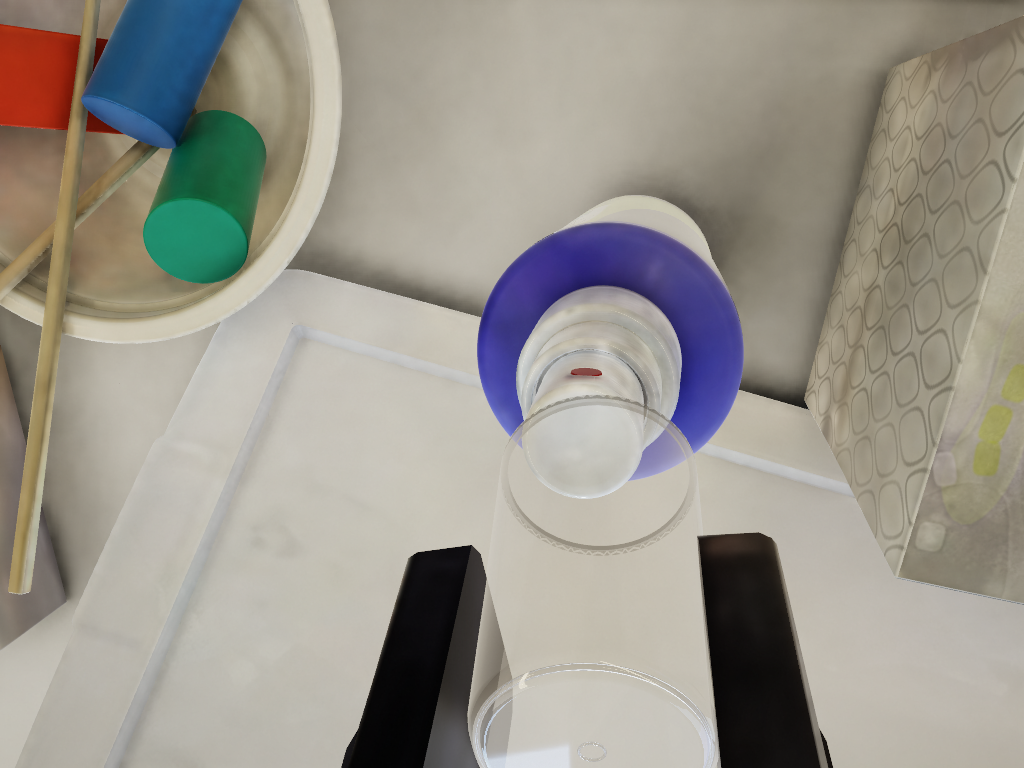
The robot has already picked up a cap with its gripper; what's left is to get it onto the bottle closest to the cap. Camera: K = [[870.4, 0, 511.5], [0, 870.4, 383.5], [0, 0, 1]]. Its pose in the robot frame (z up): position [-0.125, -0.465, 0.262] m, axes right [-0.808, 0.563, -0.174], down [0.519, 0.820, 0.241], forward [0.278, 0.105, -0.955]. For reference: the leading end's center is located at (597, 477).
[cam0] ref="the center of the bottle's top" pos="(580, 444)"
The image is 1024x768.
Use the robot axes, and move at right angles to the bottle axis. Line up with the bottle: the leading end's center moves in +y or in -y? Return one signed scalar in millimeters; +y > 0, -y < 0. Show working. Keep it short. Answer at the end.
Move right ≈ -3.1 mm, along [-0.67, 0.74, 0.00]
Move away from the camera ≈ 0.6 mm, along [0.74, 0.67, 0.00]
y: -3.1 × 0.74 + 0.6 × 0.67 = -1.9 mm
=> -1.9
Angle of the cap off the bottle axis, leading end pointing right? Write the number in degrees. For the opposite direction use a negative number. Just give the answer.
-8
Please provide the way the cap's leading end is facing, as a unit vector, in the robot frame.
[-0.11, -0.28, -0.95]
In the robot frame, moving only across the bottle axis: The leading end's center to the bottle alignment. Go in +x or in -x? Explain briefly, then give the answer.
Move right ≈ -3.1 mm, along [-0.67, 0.74, 0.00]
Move away from the camera ≈ 0.6 mm, along [0.74, 0.67, 0.00]
x: -3.1 × -0.67 + 0.6 × 0.74 = 2.5 mm
=> +x
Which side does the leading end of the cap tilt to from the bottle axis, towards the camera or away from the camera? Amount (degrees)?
towards, 16 degrees
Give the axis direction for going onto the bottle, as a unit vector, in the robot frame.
[0.00, 0.00, -1.00]
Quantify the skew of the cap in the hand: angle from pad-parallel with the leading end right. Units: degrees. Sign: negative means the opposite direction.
-1
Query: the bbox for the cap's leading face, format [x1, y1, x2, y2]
[501, 394, 697, 551]
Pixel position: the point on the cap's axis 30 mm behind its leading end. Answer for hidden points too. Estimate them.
(593, 683)
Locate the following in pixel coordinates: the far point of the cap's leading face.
(573, 548)
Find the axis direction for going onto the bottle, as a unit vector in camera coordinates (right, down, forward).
[0.17, -0.24, 0.95]
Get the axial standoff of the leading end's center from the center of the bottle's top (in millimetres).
11.9 mm
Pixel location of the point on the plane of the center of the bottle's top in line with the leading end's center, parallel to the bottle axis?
(604, 446)
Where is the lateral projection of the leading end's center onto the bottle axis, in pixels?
(571, 474)
